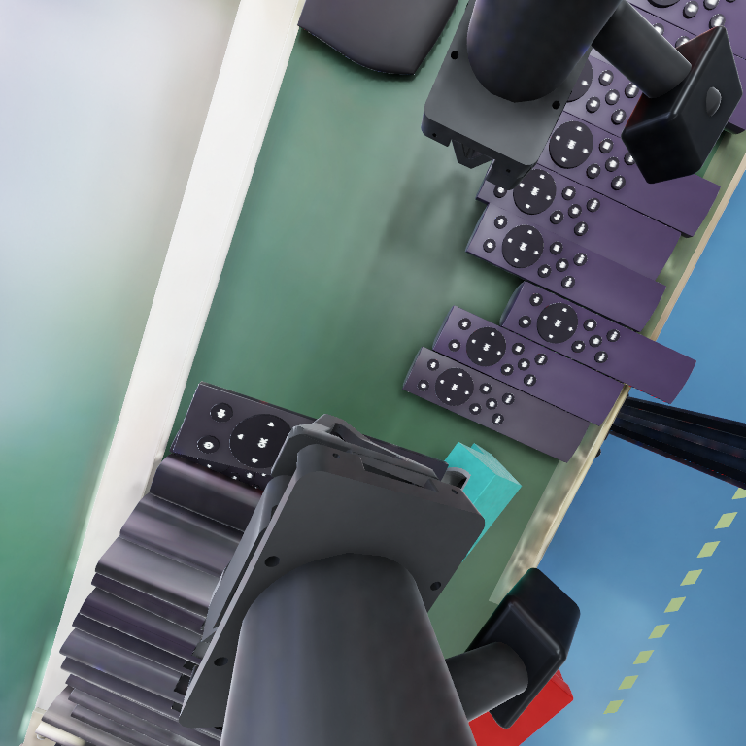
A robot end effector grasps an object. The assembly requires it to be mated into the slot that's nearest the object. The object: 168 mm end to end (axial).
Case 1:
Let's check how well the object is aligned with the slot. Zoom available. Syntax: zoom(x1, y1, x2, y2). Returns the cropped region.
zoom(200, 330, 550, 680)
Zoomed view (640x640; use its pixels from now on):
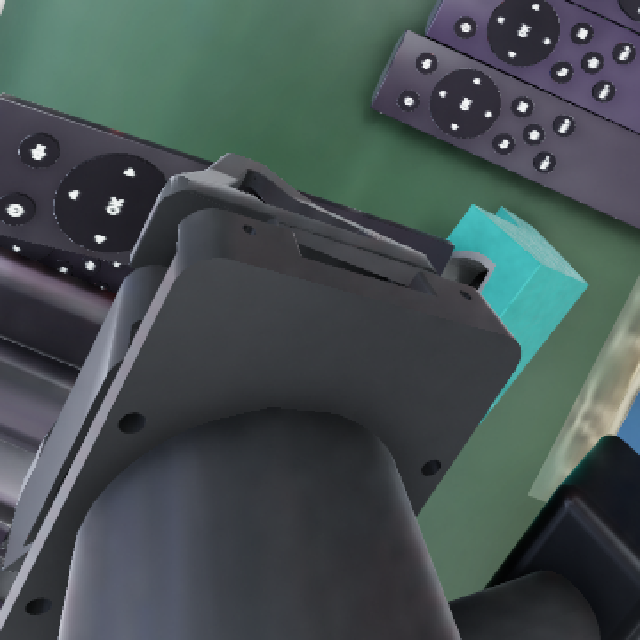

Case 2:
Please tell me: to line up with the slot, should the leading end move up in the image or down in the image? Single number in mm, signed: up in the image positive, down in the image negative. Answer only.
-5.7

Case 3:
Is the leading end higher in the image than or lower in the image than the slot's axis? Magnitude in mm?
Higher, 5.7 mm

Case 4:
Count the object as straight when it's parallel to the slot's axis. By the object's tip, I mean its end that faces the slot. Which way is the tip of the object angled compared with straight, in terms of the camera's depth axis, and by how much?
Toward the camera, 16°

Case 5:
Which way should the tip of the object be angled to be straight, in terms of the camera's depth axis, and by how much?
Away from the camera, 16°

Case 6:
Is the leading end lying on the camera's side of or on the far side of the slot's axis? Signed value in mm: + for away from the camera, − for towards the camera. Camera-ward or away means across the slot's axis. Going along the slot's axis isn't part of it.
4.4
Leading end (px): (422, 279)
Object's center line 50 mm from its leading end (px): (318, 249)
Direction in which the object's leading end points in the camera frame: [0.86, 0.37, 0.35]
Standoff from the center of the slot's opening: 9.3 mm
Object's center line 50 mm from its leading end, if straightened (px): (340, 254)
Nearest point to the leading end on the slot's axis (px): (428, 296)
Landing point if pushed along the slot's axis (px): (435, 283)
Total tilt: 16°
